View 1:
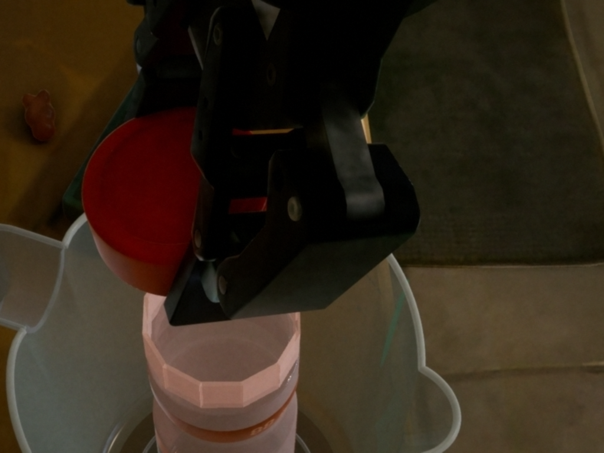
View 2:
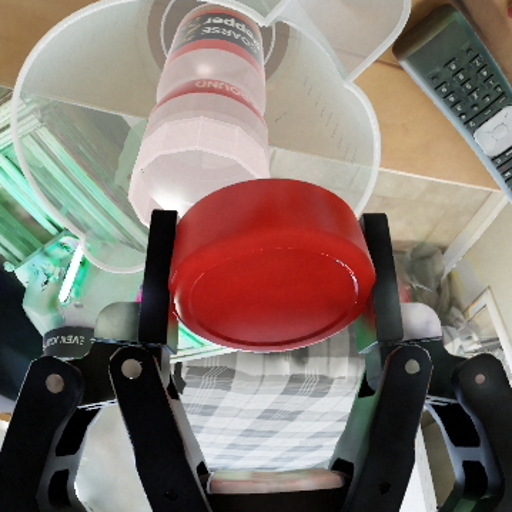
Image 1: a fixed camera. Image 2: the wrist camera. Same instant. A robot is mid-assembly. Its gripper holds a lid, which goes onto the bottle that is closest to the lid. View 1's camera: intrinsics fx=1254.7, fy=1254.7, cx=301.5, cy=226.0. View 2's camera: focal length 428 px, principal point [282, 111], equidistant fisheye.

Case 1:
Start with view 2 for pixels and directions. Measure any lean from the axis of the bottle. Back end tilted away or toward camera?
toward

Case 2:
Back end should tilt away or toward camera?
away

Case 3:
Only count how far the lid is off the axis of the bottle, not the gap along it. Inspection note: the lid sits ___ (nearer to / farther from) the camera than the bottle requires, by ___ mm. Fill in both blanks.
Nearer to, 5.0 mm

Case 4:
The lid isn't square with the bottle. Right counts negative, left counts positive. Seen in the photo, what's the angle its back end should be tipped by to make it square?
2°
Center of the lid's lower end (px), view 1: [185, 217]
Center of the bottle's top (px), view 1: [221, 314]
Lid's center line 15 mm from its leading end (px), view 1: [178, 188]
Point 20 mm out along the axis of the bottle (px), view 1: [220, 280]
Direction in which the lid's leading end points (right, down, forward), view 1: [0.06, 0.54, 0.84]
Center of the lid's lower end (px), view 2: [267, 250]
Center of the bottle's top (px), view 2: [198, 203]
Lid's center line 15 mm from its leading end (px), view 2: [271, 291]
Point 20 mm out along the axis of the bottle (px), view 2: [193, 250]
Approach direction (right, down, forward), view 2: [-0.06, -0.55, 0.83]
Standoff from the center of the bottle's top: 22.6 mm
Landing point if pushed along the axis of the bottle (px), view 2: [265, 195]
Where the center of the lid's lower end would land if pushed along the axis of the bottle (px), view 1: [188, 257]
